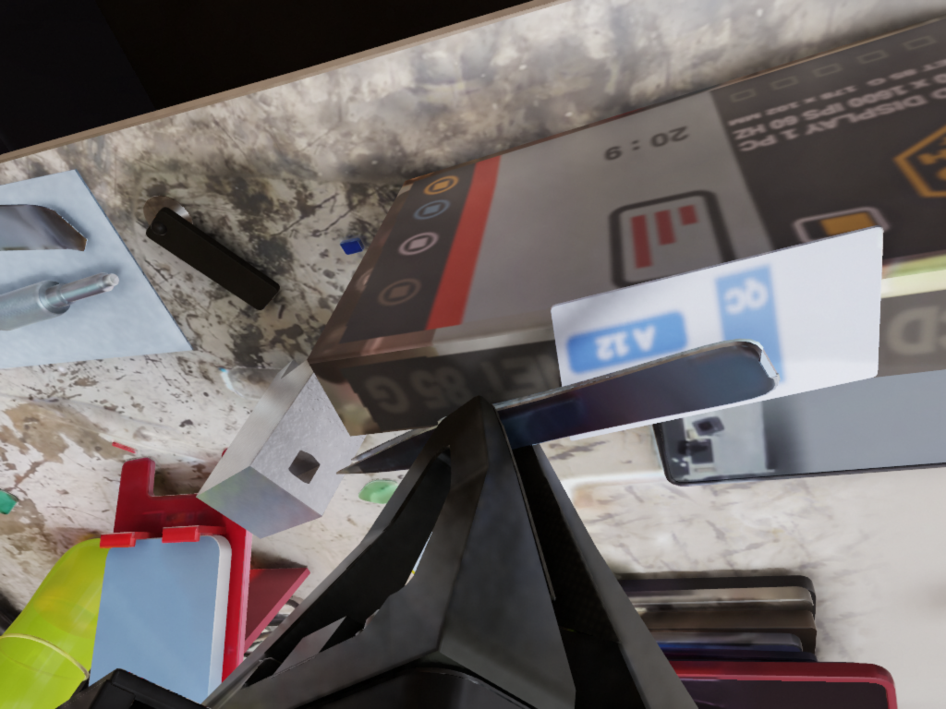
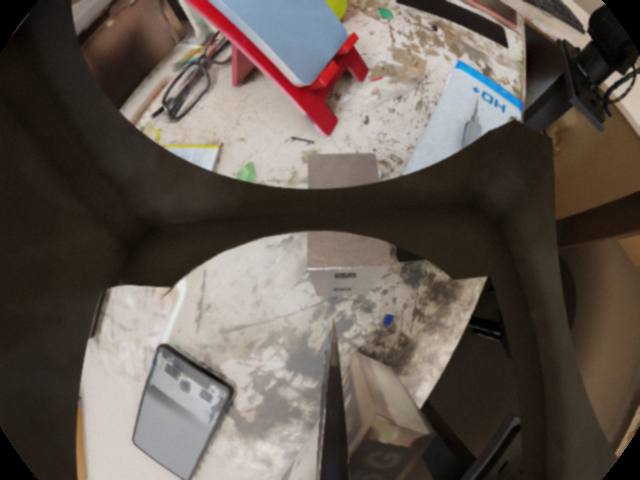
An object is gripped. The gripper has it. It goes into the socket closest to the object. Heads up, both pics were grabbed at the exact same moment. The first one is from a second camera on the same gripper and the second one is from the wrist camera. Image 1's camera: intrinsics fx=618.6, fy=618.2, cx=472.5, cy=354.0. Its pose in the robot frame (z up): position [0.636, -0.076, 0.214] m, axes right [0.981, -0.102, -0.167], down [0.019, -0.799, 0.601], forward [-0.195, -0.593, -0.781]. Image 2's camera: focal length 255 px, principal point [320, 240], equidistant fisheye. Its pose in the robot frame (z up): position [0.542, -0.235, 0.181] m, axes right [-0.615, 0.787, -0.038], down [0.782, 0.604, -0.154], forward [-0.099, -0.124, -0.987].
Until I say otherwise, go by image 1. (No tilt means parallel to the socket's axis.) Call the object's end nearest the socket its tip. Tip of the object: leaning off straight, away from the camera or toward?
Away

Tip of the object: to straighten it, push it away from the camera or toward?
Toward

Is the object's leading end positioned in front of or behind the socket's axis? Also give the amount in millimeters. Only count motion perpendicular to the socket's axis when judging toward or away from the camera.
behind, 3 mm

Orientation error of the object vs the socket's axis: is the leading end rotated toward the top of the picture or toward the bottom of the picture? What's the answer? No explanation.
up

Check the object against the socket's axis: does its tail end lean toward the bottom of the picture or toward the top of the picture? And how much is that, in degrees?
down, 4 deg

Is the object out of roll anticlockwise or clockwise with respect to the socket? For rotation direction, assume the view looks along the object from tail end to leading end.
clockwise

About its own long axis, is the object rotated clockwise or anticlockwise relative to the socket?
clockwise

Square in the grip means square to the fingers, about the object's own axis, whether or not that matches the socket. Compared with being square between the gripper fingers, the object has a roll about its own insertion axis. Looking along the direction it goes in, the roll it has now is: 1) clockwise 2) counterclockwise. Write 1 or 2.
1

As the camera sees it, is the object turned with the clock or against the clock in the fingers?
with
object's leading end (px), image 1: [344, 466]
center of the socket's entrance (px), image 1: [304, 466]
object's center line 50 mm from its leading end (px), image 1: [423, 446]
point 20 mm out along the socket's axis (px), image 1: [332, 452]
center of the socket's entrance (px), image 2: [346, 275]
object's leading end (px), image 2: [330, 320]
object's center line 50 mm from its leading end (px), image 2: [332, 446]
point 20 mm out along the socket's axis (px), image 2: [347, 325]
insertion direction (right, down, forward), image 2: [-0.02, -0.93, 0.37]
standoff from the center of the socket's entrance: 18 mm
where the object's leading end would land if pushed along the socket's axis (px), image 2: [329, 276]
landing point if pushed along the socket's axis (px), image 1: [319, 477]
